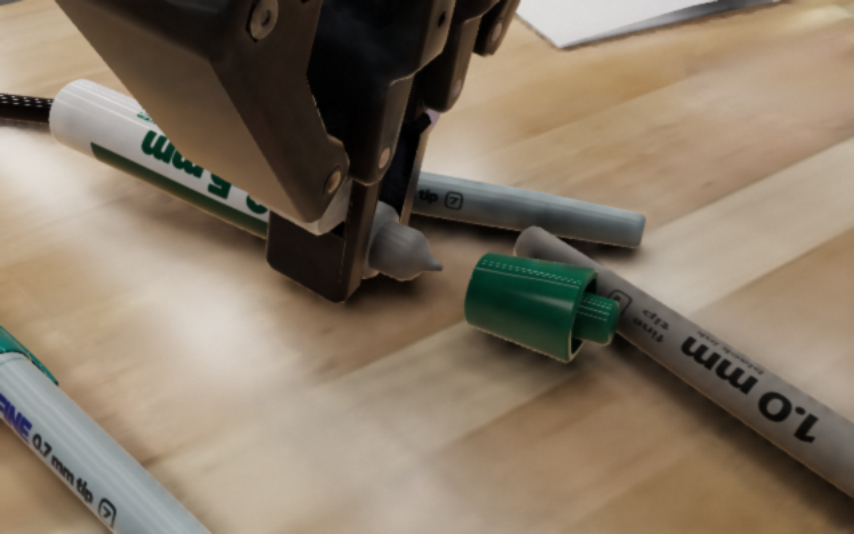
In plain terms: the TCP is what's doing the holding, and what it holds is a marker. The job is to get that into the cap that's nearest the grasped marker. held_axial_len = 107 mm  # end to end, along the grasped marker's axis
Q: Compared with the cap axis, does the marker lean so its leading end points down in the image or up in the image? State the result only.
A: Down
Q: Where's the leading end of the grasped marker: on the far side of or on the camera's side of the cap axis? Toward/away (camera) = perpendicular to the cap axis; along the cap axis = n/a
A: Far side
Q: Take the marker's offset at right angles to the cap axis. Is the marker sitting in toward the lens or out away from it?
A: out
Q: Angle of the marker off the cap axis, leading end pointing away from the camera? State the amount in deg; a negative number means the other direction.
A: 4
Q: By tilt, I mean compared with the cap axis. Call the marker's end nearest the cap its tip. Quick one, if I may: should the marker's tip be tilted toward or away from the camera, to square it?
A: Toward
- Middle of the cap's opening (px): (479, 288)
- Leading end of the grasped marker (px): (442, 269)
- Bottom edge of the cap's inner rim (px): (470, 321)
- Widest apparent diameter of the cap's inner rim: 68 px
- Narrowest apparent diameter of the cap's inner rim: 21 px
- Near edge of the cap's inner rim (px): (469, 285)
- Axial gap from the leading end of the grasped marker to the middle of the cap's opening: 11.8 mm
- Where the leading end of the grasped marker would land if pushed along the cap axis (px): (492, 283)
